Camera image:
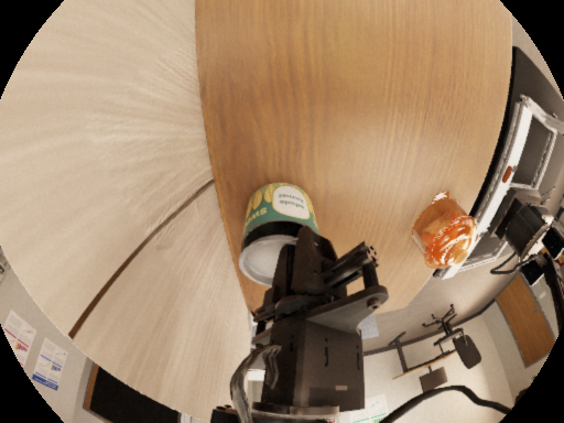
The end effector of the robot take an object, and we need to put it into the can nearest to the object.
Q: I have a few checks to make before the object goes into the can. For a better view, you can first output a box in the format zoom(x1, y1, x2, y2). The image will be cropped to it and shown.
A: zoom(220, 200, 340, 320)
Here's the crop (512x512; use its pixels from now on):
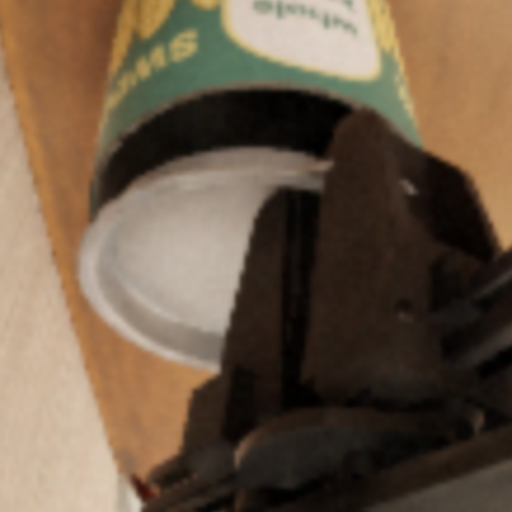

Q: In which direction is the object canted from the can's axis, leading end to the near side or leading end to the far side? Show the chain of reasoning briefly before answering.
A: If it were straight, the object would be seen about 50° from end-on
It's seen about 54° from end-on
Its rear end leans 54 - 50 = 4° to the far side, so its leading end points to the near side
Final answer: Near side

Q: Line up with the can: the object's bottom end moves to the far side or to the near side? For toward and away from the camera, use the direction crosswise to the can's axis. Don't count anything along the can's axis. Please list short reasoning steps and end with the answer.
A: Leading end at [260, 254], can at [260, 215]
Gap along the axis ≈ 5.6 mm
Pushed straight in, it lands at [259, 231]
Its miss has a component of 16.2 px to the far side
Scale that way ≈ 3.52 px/mm
Offset = 16.2 / 3.52 = 4.6 mm
Final answer: Near side

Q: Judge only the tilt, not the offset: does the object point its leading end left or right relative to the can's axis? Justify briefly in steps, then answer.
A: Leading end at [260, 254]
10 mm back along its center line: [258, 298]
If it were straight, that would be at [262, 296]
The difference has a component of 4.2 px left
At about 5.54 px/mm, that's 4.2 / 5.54 = 0.8 mm
Its rear end leans asin(0.8 / 10) = 5° that way, so its leading end points right
Final answer: Right

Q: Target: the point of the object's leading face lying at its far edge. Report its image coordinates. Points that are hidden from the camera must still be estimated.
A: [264, 334]

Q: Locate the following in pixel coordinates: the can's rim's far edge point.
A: [264, 313]

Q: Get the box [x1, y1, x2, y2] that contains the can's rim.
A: [98, 88, 424, 311]

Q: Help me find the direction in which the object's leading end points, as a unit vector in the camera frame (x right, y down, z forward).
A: [0.04, -0.66, 0.75]

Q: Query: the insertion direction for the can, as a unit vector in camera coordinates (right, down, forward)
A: [-0.03, -0.60, 0.80]
